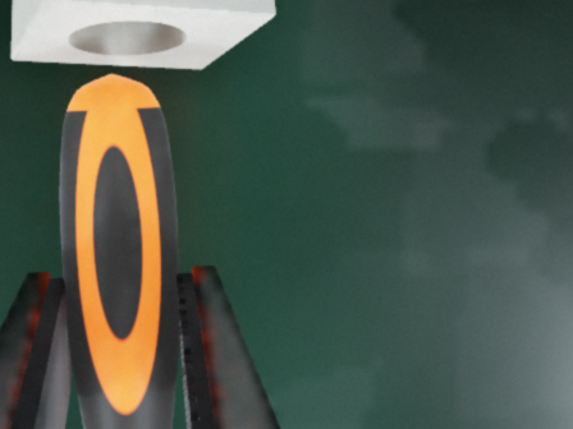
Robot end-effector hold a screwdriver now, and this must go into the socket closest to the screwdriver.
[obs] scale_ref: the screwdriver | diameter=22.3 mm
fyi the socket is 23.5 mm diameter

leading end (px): (111, 73)
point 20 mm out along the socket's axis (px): (130, 141)
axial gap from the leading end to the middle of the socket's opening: 6.1 mm
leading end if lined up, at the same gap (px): (128, 69)
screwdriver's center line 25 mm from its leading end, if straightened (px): (114, 205)
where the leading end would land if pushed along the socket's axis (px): (111, 43)

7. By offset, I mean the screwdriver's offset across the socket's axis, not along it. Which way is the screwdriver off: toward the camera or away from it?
Away from the camera, 2.8 mm.

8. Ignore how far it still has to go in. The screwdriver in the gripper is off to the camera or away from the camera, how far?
Away from the camera, 2.8 mm.

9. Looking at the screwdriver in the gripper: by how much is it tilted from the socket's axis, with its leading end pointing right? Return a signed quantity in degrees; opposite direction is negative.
-1

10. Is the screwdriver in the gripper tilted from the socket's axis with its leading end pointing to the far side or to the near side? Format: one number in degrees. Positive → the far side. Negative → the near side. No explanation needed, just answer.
-12

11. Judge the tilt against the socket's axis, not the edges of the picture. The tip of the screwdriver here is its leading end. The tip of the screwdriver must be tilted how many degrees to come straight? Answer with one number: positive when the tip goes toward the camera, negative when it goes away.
-12°

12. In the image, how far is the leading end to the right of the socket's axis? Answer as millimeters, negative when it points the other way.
-3.3

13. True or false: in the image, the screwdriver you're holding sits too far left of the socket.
True
